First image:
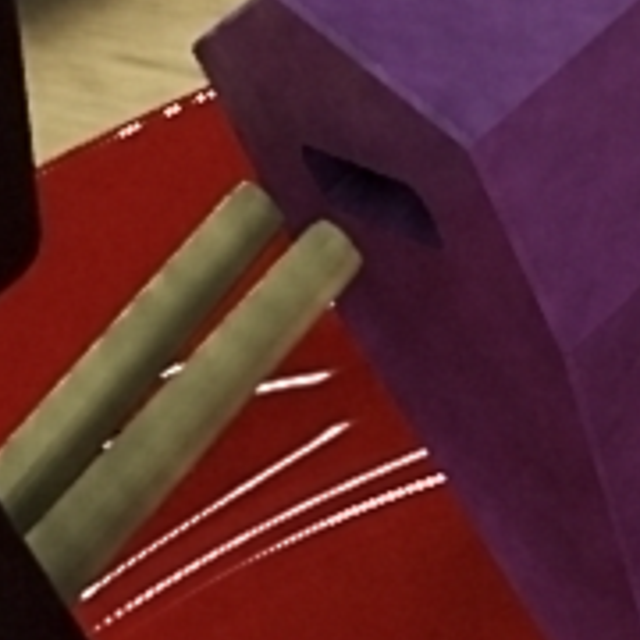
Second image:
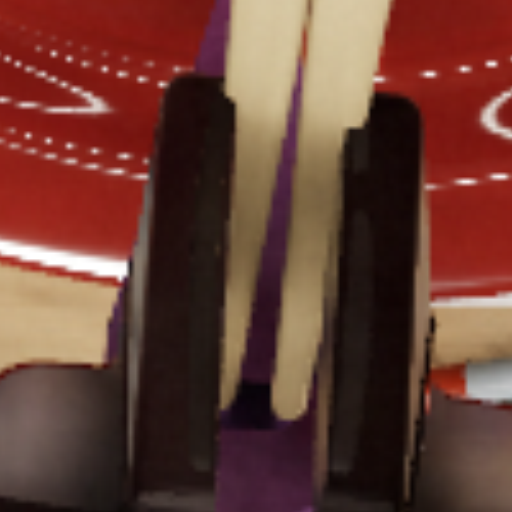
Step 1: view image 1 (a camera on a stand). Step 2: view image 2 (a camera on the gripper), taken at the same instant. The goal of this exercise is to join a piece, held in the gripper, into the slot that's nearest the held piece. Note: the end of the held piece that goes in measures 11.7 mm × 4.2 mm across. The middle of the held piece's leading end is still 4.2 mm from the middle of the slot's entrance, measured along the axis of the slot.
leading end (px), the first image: (302, 221)
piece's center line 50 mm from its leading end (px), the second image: (295, 109)
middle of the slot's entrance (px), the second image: (233, 404)
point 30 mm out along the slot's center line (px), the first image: (28, 495)
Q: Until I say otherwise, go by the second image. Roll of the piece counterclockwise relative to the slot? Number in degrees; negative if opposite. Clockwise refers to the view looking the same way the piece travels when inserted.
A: -6.5
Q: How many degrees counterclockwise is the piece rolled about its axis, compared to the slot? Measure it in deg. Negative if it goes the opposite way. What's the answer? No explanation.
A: -6.5
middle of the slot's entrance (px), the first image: (370, 196)
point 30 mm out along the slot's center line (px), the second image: (244, 304)
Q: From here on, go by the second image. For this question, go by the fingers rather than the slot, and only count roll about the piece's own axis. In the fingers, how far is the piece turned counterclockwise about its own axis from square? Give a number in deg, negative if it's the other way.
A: -5.1
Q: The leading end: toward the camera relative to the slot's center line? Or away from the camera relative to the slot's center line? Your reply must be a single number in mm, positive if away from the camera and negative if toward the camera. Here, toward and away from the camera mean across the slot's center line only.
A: 0
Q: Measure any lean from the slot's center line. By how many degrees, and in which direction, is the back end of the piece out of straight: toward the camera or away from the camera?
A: 10.1°, away from the camera
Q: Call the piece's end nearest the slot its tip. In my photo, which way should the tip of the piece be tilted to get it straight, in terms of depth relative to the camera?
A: Away from the camera
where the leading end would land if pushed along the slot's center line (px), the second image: (252, 410)
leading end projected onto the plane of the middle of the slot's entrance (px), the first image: (347, 182)
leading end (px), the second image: (253, 398)
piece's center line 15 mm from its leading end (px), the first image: (152, 393)
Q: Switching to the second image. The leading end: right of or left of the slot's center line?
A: right
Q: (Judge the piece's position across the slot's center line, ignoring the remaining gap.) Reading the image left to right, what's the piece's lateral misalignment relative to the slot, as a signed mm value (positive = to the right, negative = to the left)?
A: +2 mm
